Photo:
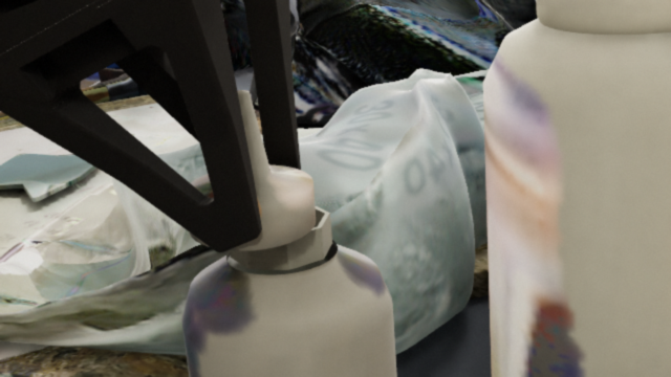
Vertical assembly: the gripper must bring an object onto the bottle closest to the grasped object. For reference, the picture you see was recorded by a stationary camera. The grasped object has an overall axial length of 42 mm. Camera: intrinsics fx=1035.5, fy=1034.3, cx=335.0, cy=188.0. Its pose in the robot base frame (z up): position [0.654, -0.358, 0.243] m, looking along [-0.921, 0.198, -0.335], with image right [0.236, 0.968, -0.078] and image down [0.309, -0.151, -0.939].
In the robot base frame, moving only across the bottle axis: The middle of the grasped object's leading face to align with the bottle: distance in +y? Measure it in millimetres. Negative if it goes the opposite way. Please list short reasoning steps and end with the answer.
Move right ≈ 7.8 mm, along [0.14, 0.99, 0.00]
Move away from the camera ≈ 11.4 mm, along [-0.99, 0.14, 0.00]
y: 7.8 × 0.99 + 11.4 × 0.14 = 9.3 mm
Answer: 9.3

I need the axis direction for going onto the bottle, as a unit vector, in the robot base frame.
[0.00, 0.00, -1.00]

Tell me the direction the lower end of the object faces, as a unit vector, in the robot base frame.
[-0.03, -0.02, -1.00]

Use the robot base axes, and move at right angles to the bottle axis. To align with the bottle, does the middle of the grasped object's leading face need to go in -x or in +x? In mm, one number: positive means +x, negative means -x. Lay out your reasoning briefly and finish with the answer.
Move right ≈ 7.8 mm, along [0.14, 0.99, 0.00]
Move away from the camera ≈ 11.4 mm, along [-0.99, 0.14, 0.00]
x: 7.8 × 0.14 + 11.4 × -0.99 = -10.2 mm
Answer: -10.2

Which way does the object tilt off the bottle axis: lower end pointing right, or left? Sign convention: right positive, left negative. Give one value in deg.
-1

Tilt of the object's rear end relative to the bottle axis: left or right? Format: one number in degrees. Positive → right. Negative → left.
1

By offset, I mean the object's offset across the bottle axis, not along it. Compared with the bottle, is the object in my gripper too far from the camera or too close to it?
It's too close to the camera.

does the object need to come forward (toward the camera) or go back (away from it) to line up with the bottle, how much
back, 11.4 mm

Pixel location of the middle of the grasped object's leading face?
(253, 227)

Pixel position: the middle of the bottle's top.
(278, 219)

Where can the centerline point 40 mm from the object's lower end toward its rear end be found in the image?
(241, 95)

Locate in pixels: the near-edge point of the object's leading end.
(255, 252)

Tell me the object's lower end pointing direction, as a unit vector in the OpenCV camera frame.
[0.05, 0.93, 0.35]

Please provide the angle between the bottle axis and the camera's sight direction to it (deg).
69°

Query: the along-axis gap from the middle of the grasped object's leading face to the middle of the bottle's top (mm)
2.8 mm

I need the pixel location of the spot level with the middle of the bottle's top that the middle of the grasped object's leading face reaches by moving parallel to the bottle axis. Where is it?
(254, 235)
